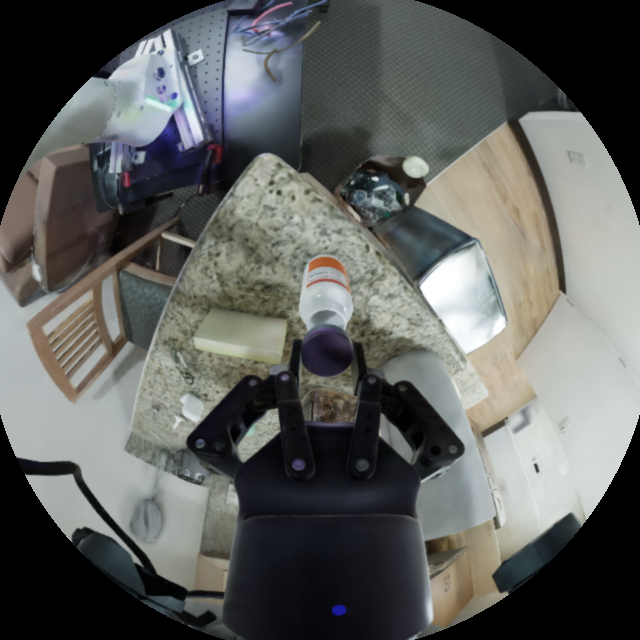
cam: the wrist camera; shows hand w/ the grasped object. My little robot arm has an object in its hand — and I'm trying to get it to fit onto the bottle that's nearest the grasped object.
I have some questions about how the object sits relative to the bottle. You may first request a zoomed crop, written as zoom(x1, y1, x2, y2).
zoom(270, 290, 370, 390)
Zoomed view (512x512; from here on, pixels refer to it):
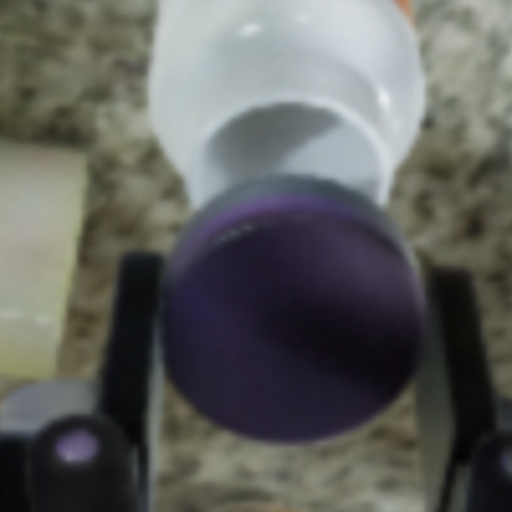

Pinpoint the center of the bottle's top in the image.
[288, 179]

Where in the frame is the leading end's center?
[289, 292]

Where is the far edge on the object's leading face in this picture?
[293, 400]

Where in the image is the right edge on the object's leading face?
[418, 286]

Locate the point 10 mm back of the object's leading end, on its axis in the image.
[292, 325]

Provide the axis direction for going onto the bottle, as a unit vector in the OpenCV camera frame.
[0.01, -0.60, 0.80]

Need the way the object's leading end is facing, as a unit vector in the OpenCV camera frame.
[-0.01, -0.37, 0.93]

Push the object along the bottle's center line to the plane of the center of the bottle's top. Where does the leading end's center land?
[287, 200]

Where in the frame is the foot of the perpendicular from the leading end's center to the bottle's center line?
[291, 271]

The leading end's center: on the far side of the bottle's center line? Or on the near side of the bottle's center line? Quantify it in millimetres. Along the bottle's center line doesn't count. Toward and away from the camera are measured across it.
4 mm to the far side

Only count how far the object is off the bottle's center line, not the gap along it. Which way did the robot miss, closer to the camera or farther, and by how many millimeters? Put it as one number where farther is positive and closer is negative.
+4 mm

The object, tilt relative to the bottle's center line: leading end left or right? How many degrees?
2° left

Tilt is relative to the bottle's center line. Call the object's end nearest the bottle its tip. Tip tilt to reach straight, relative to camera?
16° toward the camera.

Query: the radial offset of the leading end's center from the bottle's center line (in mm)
4
